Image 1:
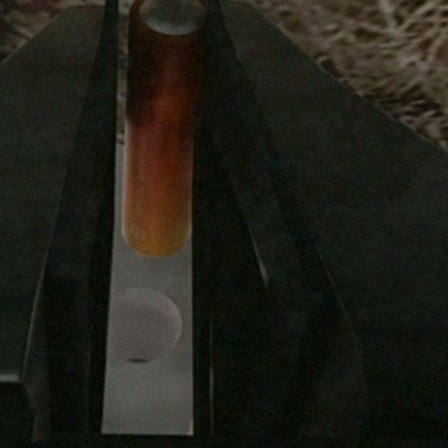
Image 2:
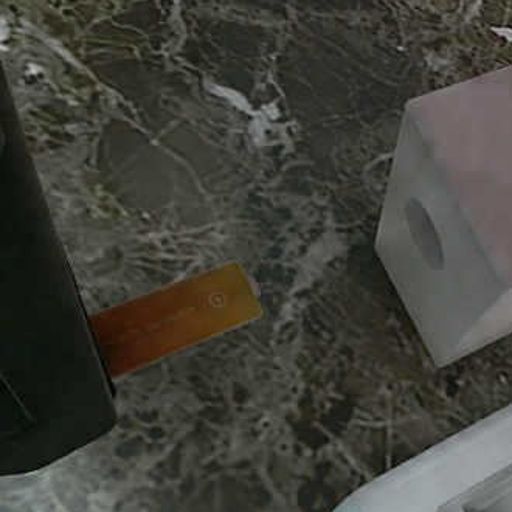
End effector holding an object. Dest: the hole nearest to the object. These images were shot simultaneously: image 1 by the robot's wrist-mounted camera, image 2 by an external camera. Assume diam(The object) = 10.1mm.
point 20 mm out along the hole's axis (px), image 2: [320, 277]
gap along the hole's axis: 3.00 cm
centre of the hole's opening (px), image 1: [139, 324]

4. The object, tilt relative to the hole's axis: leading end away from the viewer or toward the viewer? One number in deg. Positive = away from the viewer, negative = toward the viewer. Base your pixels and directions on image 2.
0

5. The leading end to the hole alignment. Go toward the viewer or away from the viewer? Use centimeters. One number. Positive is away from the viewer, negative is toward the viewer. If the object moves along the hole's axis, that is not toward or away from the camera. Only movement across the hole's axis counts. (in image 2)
+0.10

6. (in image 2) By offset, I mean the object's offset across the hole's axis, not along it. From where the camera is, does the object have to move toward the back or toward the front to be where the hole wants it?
back
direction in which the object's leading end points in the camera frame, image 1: [-0.10, 0.68, 0.73]
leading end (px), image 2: [257, 284]
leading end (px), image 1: [155, 235]
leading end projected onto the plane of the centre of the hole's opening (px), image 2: [419, 218]
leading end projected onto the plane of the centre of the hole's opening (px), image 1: [149, 337]
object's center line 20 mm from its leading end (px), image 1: [163, 147]
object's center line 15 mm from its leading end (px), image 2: [164, 321]
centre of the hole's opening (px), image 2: [424, 234]
